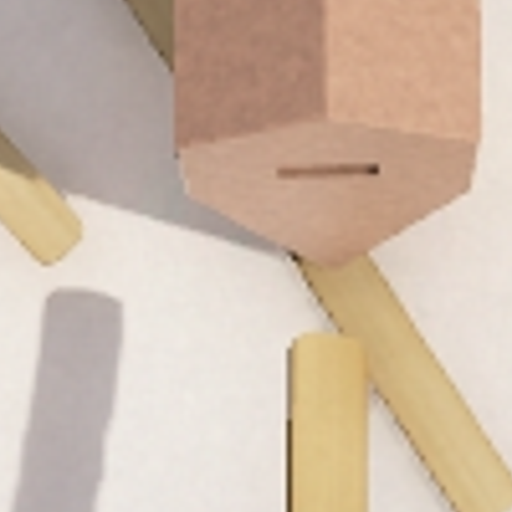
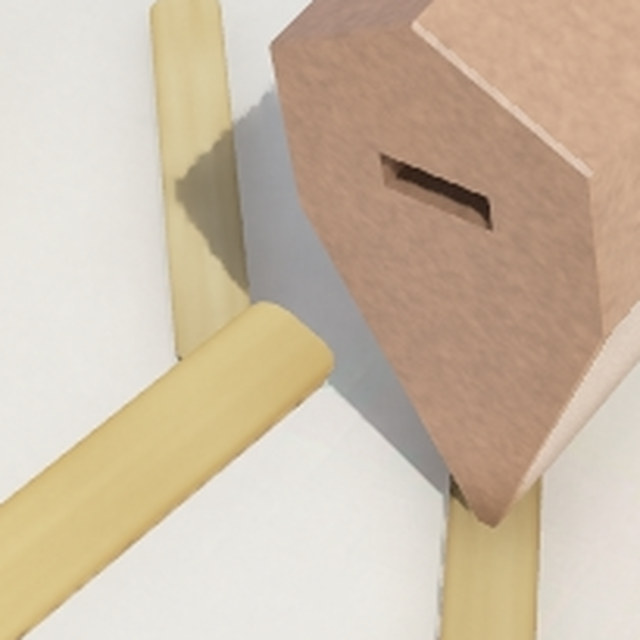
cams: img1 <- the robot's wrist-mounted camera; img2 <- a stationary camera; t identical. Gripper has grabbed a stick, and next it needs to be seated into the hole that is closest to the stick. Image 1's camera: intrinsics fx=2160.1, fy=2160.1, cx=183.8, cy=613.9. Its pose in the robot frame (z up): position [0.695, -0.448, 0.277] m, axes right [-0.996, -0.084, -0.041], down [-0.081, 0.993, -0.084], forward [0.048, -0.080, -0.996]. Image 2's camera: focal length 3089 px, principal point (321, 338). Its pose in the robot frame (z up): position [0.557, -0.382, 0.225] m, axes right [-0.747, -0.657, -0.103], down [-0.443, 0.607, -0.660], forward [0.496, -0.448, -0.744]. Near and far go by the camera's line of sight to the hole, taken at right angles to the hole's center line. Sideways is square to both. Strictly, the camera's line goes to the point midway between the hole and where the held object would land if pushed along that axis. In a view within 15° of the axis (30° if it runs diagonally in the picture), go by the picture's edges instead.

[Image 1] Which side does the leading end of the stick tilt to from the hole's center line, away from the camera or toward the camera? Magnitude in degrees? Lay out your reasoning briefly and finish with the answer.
If it were straight, the stick would be seen about 78° from end-on
It's seen about 68° from end-on
Its rear end leans 78 - 68 = 10° toward the camera, so its leading end points away from the camera
Answer: 10 degrees away
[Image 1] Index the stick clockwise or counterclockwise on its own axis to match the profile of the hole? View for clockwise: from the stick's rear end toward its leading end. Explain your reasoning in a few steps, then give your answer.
Across its leading end, its midline runs from (293, 330) to (362, 341)
Matched to the hole, that would run from (290, 336) to (364, 335)
So it's rolled about 22° clockwise
Answer: Counterclockwise
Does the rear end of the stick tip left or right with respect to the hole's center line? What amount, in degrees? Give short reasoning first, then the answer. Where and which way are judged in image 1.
Leading end at (327, 336)
10 mm back along its center line: (327, 415)
If it were straight, that would be at (328, 419)
The difference has a component of 0.9 px left
At about 8.49 px/mm, that's 0.9 / 8.49 = 0.1 mm
Its rear end leans asin(0.1 / 10) = 1° that way, so its leading end points right
Answer: 1 degree left
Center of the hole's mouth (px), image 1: (328, 171)
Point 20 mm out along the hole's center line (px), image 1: (329, 336)
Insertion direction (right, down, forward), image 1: [0.00, -1.00, 0.08]
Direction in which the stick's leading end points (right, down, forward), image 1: [0.02, -0.97, 0.26]
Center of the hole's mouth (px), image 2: (435, 191)
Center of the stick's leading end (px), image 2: (303, 331)
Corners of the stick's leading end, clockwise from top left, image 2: (268, 294), (343, 358), (337, 369), (263, 305)
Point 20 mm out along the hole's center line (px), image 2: (305, 332)
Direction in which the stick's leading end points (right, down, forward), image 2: [0.61, -0.51, 0.61]
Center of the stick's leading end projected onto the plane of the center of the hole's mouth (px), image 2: (434, 191)
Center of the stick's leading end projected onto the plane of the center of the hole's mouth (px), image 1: (326, 171)
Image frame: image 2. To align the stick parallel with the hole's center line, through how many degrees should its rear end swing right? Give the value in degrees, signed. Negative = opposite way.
+6
